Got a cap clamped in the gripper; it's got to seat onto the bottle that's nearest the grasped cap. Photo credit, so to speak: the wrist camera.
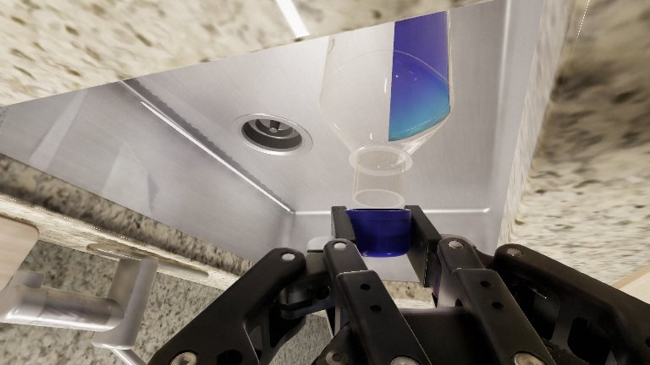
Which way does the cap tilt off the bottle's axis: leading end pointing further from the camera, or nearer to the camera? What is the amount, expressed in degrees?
22° nearer
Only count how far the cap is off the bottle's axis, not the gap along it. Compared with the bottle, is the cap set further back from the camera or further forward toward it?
Further forward
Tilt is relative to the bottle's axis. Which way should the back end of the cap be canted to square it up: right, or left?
It should be canted left.
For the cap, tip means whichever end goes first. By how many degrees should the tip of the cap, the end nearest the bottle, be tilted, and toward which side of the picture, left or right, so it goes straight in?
4° to the right
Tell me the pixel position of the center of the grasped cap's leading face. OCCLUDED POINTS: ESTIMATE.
(377,209)
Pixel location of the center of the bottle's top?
(377,199)
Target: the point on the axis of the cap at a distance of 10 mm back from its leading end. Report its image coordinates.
(377,231)
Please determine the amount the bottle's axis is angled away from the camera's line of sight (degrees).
68
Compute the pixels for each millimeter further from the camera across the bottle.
0.8
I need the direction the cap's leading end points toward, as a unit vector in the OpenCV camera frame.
[-0.01, -1.00, 0.04]
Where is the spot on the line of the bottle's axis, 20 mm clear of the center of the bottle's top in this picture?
(375,239)
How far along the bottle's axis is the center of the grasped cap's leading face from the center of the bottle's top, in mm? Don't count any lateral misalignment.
7.8 mm
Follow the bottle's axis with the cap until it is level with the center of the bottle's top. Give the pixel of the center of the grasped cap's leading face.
(378,193)
